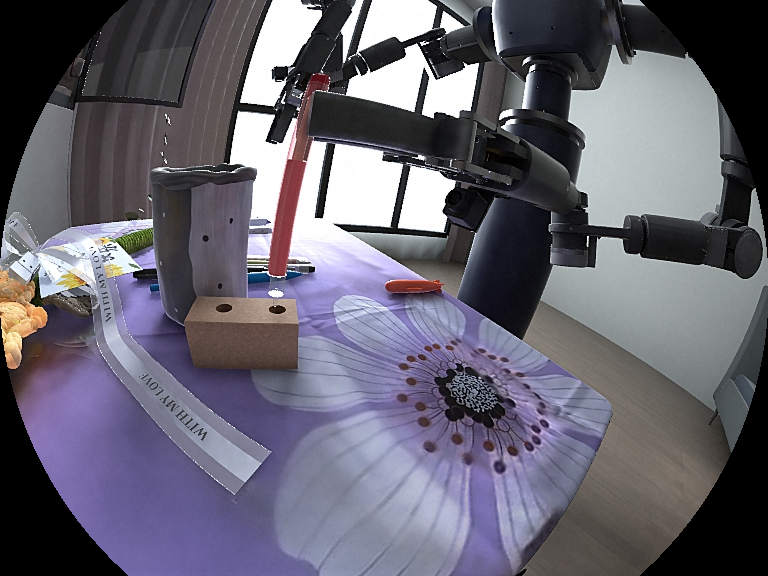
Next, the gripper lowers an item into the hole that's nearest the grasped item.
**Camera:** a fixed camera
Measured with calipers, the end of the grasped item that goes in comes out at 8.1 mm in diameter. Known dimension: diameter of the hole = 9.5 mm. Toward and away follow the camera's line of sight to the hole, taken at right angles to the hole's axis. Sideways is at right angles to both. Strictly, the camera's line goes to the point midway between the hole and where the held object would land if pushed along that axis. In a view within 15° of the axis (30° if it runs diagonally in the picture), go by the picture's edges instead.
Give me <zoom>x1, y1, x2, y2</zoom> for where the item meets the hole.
<zoom>230, 240, 330, 340</zoom>
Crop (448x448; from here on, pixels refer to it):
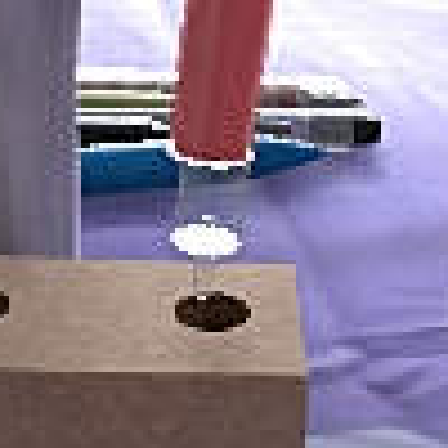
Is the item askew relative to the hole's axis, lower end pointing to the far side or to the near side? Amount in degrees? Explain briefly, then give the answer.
If it were straight, the item would be seen about 61° from end-on
It's seen about 62° from end-on
Its tail end leans 62 - 61 = 1° to the far side, so its lower end points to the near side
So: Near side, 1°
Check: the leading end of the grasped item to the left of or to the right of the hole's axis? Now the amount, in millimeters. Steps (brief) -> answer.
Lower end at (200, 296), hole at (212, 311)
Gap along the axis ≈ 0.1 mm
Pushed straight in, it lands at (200, 297)
Its miss has a component of 11.4 px left
Scale that way ≈ 8.05 px/mm
Offset = 11.4 / 8.05 = 1.4 mm
So: Left, 1.4 mm
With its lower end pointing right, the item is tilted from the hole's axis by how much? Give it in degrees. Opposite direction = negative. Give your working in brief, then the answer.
Lower end at (200, 296)
30 mm back along its center line: (228, 61)
If it were straight, that would be at (209, 61)
The difference has a component of 19.3 px right
At about 8.66 px/mm, that's 19.3 / 8.66 = 2.2 mm
Its tail end leans asin(2.2 / 30) = 4° that way, so its lower end points left
So: -4
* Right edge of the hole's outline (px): (251, 311)
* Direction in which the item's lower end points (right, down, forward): [-0.25, 0.91, 0.33]
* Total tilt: 4°
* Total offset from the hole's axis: 3.6 mm
